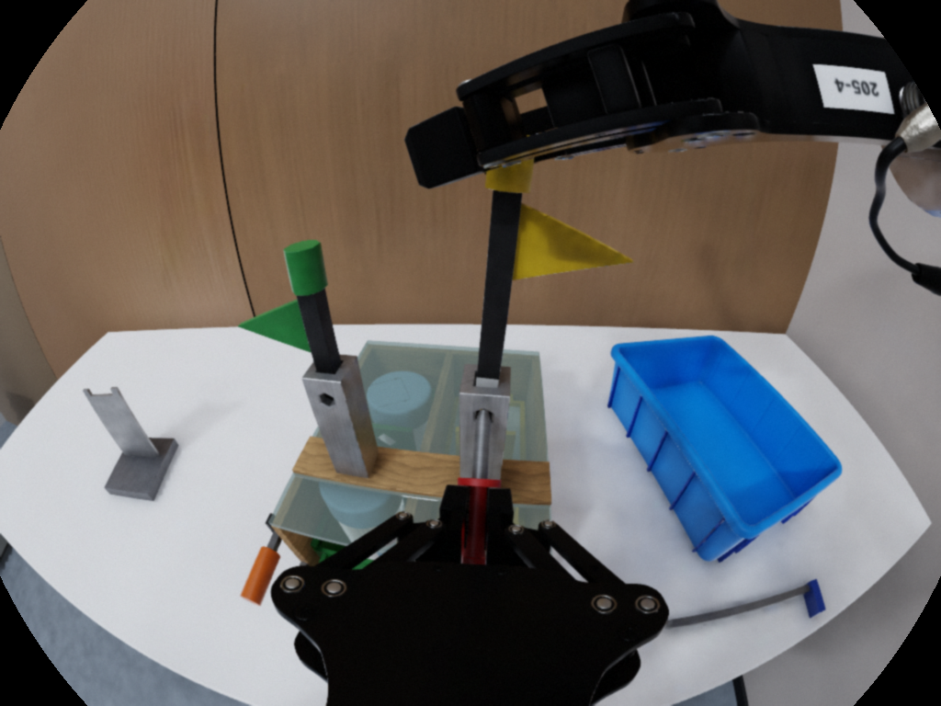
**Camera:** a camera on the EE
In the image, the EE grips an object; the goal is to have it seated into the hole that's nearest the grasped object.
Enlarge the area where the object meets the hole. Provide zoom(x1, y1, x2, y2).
zoom(420, 350, 560, 490)
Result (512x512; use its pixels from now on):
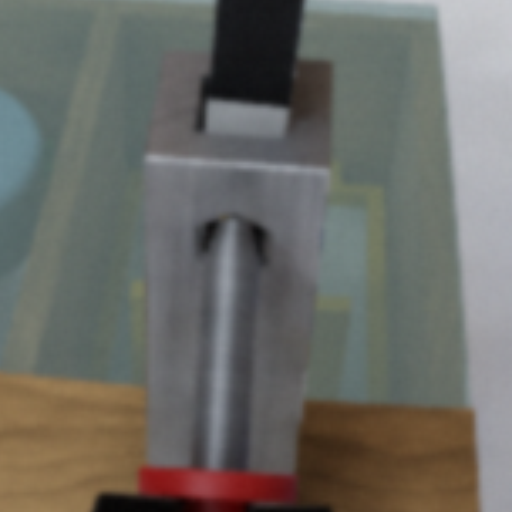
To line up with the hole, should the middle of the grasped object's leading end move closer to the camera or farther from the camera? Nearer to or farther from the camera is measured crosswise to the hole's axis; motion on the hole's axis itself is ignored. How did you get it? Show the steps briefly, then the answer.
Leading end at [234, 219], hole at [232, 244]
Gap along the axis ≈ 2.8 mm
Pushed straight in, it lands at [236, 201]
Its miss has a component of 43.0 px closer to the camera
Scale that way ≈ 6.53 px/mm
Offset = 43.0 / 6.53 = 6.6 mm
=> farther
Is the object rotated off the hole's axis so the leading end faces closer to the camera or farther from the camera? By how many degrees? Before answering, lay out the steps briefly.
If it were straight, the object would be seen about 43° from end-on
It's seen about 78° from end-on
Its rear end leans 78 - 43 = 35° farther from the camera, so its leading end points closer to the camera
=> closer, 35°
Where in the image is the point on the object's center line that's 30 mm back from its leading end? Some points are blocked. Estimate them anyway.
[217, 499]
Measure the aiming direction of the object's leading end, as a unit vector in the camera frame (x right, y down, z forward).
[0.07, -0.93, 0.35]
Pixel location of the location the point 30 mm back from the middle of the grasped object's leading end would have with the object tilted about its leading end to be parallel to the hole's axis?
[210, 442]
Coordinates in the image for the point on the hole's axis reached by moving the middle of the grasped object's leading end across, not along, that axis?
[230, 262]
